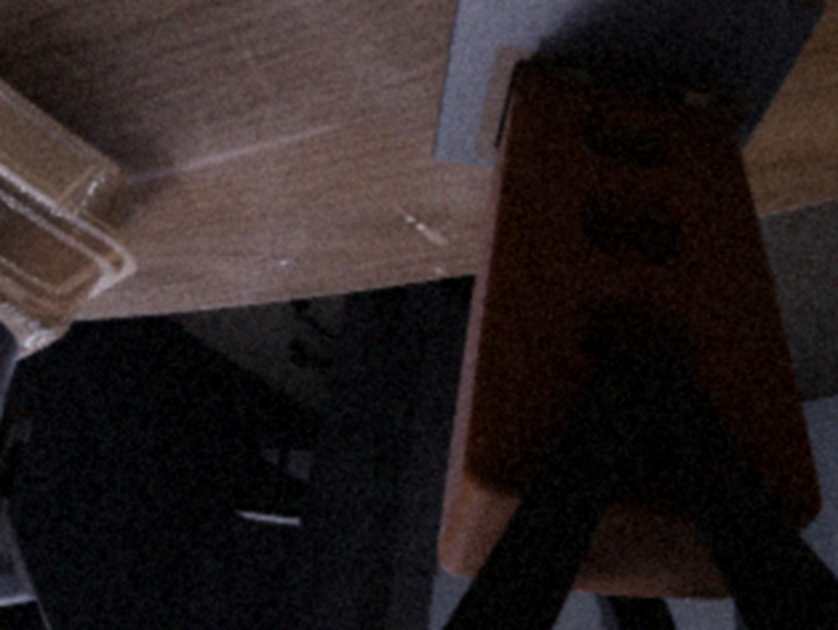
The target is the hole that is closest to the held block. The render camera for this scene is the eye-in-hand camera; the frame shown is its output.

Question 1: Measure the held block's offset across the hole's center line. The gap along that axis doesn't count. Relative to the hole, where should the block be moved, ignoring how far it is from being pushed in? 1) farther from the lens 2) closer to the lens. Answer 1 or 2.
1
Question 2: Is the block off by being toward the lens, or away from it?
Toward the lens, 1.7 mm.
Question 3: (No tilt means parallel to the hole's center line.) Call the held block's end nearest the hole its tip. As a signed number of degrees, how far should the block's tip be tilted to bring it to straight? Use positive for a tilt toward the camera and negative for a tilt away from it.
+14°
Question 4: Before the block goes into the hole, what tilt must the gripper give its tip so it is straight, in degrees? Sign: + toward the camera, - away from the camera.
+14°
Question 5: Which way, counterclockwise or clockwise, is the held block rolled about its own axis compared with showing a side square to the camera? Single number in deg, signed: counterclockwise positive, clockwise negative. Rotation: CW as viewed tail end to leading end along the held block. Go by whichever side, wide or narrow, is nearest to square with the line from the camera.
-17
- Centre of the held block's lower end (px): (609, 145)
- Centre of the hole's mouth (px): (608, 127)
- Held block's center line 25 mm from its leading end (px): (611, 209)
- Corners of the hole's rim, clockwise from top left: (516, 56), (733, 99), (684, 186), (492, 152)
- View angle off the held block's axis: 36 degrees
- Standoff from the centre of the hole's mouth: 7.4 mm
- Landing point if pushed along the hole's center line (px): (609, 123)
